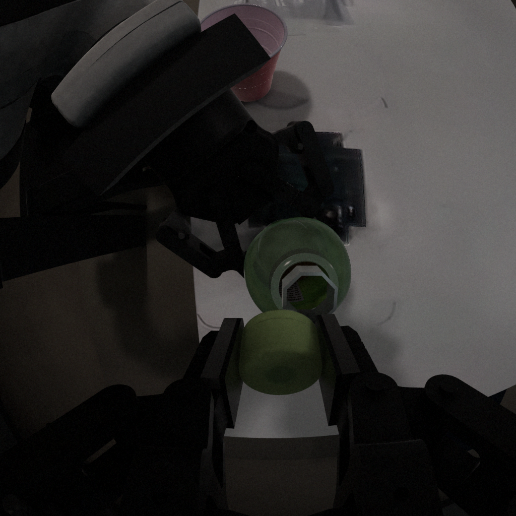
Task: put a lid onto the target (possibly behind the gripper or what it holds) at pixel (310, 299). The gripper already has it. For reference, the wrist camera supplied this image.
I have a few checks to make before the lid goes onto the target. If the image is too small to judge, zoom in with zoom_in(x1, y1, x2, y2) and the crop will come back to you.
zoom_in(190, 230, 370, 410)
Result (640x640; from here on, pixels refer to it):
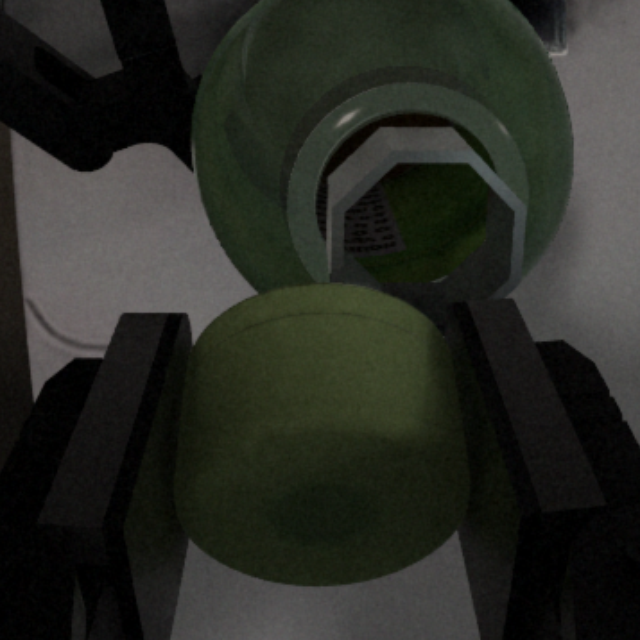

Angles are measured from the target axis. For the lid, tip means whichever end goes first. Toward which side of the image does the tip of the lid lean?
Right

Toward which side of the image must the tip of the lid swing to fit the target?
Left

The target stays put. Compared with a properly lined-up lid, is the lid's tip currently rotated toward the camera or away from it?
The tip is rotated 19° toward the camera.

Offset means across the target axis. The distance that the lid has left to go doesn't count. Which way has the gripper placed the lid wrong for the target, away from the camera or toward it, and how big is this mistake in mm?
Away from the camera, 10.1 mm.

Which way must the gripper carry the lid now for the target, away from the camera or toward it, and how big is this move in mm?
Toward the camera, 10.1 mm.

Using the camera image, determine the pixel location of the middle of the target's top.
(429, 246)

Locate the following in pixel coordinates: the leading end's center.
(319, 384)

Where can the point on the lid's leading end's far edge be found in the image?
(345, 464)

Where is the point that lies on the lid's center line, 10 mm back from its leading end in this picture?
(321, 453)

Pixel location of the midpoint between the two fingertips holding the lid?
(320, 414)

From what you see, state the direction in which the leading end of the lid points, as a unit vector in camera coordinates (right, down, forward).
[0.05, -0.47, 0.88]

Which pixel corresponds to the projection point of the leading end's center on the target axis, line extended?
(439, 269)

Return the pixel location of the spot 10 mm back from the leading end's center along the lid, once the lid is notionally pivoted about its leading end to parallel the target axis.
(321, 428)

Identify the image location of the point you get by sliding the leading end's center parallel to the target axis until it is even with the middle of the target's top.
(318, 353)
